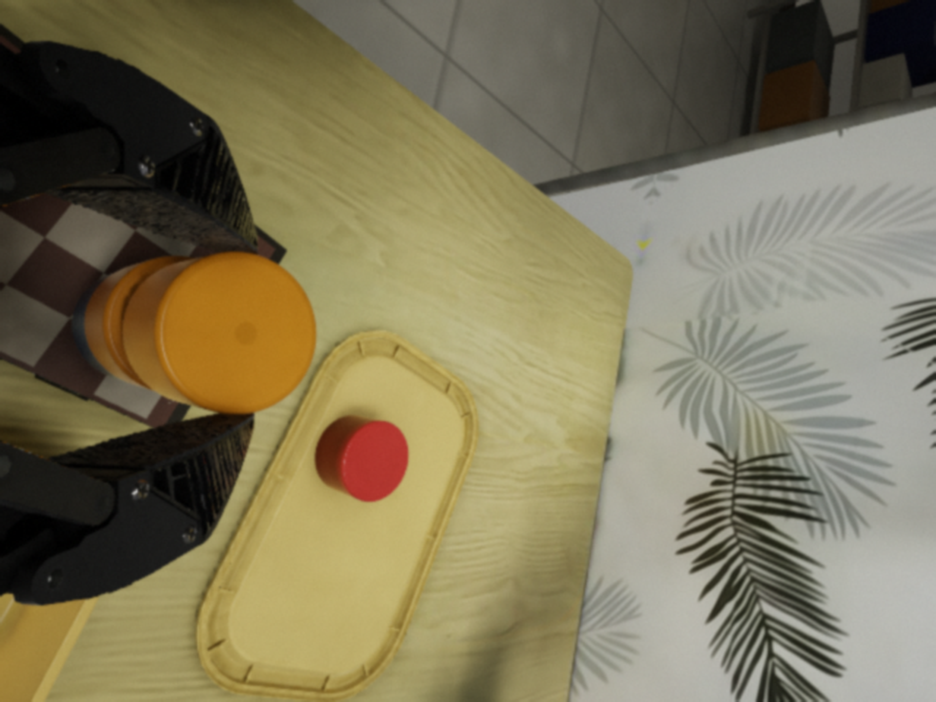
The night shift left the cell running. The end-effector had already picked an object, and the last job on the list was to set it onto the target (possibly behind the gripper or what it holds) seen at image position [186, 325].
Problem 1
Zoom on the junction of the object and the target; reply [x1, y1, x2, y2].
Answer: [30, 200, 290, 460]
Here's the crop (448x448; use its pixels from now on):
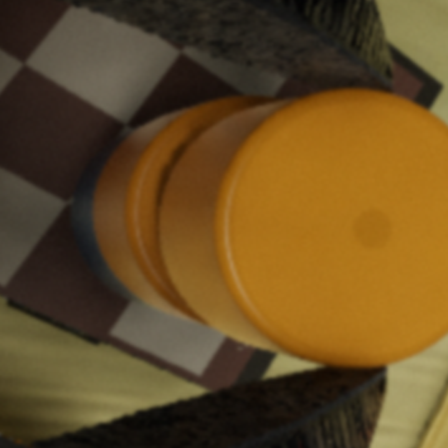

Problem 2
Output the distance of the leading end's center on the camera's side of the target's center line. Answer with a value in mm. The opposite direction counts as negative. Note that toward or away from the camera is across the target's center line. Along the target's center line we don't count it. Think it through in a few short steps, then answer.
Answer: Leading end at (298, 227), target at (268, 215)
Gap along the axis ≈ 11.0 mm
Pushed straight on, it lands at (281, 227)
Its miss has a component of 12.4 px further from the camera
Scale that way ≈ 4.73 px/mm
Offset = 12.4 / 4.73 = 2.6 mm
So: -2.6

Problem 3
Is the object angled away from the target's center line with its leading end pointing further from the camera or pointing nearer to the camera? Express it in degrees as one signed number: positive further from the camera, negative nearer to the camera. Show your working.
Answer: Leading end at (298, 227)
30 mm back along its center line: (357, 229)
If it were straight, that would be at (353, 229)
The difference has a component of 4.1 px further from the camera
At about 5.14 px/mm, that's 4.1 / 5.14 = 0.8 mm
Its back end leans asin(0.8 / 30) = 2° that way, so its leading end points nearer to the camera
So: -2

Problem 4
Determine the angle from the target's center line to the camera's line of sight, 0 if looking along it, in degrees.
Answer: 17 degrees

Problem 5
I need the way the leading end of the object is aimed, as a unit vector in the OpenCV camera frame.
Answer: [-0.72, -0.03, 0.69]

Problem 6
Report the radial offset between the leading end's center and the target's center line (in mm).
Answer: 3.7 mm
